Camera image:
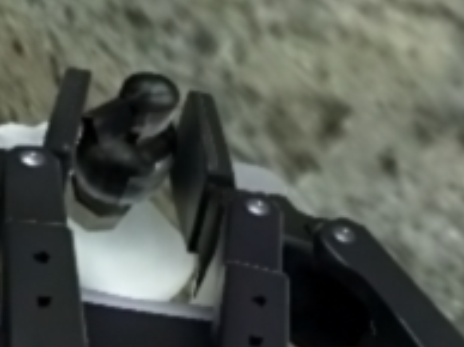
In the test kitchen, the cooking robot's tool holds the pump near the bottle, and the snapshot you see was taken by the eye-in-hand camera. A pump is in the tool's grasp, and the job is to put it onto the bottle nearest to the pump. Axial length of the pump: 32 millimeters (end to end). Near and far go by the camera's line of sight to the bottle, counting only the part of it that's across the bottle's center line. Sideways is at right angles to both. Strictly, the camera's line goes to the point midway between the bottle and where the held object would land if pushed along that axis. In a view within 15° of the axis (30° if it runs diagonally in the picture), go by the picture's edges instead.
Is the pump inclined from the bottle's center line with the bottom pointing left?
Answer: no

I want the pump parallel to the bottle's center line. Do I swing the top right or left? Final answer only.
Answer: right

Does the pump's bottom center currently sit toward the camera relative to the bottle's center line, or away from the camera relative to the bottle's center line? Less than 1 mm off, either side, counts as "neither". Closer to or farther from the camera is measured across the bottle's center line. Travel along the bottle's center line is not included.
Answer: neither

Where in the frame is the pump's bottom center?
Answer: [118, 168]

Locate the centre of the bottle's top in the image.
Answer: [103, 187]

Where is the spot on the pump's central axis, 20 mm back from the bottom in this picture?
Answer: [139, 120]

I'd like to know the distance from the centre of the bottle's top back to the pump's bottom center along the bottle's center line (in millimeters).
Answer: 11

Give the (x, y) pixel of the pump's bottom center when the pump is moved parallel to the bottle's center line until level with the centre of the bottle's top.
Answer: [105, 188]

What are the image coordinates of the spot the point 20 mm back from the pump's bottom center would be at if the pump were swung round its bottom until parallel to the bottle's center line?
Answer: [148, 125]

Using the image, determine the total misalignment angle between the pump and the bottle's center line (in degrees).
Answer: 7
